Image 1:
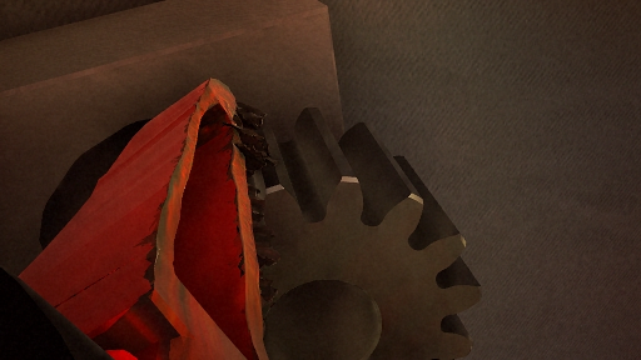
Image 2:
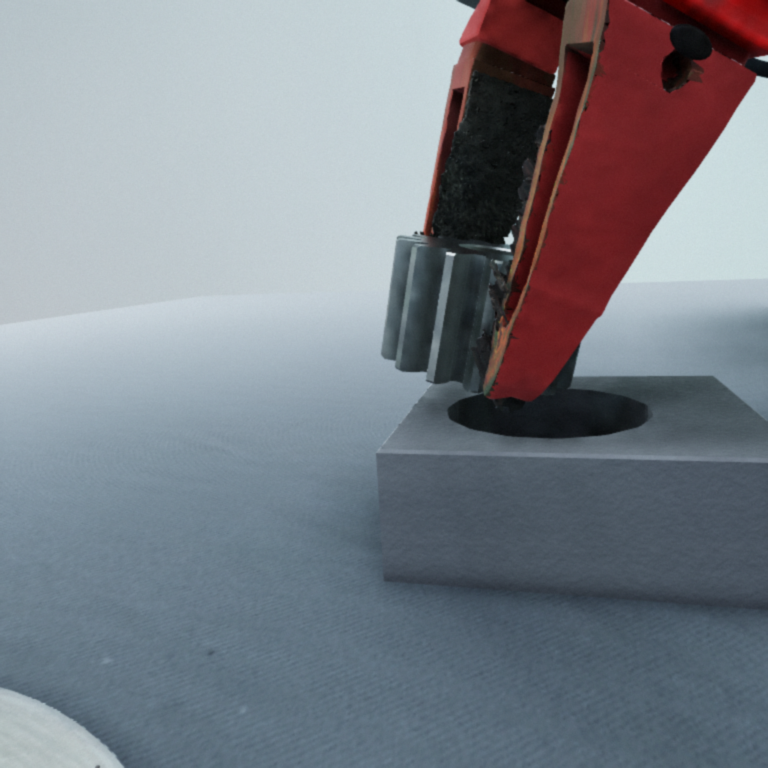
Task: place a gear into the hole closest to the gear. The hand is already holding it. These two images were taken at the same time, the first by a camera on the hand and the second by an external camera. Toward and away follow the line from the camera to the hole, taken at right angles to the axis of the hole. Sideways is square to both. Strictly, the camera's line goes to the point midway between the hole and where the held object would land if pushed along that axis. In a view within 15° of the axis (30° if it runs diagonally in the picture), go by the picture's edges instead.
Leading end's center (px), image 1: [291, 235]
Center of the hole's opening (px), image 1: [181, 240]
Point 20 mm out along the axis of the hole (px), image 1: [214, 308]
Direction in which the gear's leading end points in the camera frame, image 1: [-0.18, -0.41, 0.89]
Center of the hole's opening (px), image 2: [545, 409]
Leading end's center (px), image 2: [474, 364]
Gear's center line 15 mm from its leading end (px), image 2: [486, 298]
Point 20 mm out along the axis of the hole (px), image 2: [545, 319]
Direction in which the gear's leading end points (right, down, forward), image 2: [-0.13, 0.94, 0.31]
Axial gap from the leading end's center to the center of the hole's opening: 10 mm
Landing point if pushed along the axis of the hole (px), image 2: [475, 409]
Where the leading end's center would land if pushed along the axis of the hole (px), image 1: [269, 206]

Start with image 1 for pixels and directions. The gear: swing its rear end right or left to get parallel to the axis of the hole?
Right

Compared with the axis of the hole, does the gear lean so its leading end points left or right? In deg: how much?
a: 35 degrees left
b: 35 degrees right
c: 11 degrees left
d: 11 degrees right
d

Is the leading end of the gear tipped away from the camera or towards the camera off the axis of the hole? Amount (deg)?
6 degrees away

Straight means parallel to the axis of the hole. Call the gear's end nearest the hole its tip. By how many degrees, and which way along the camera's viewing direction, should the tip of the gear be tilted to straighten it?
6° toward the camera

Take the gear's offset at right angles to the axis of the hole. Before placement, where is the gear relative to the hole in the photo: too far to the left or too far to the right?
It's too far to the right.

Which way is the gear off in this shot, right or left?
It's off to the right.

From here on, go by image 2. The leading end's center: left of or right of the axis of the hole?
Left
